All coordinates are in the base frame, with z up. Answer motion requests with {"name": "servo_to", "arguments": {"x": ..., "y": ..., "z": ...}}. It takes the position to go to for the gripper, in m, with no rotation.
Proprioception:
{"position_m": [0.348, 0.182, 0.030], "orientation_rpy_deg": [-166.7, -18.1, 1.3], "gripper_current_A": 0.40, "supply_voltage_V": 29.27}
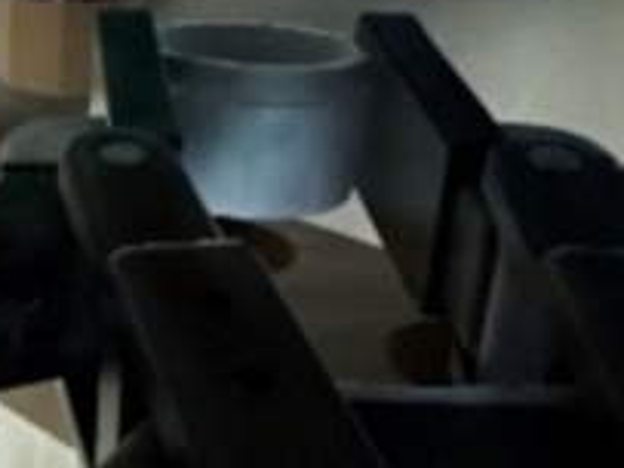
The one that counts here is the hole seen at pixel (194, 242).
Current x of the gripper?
0.348
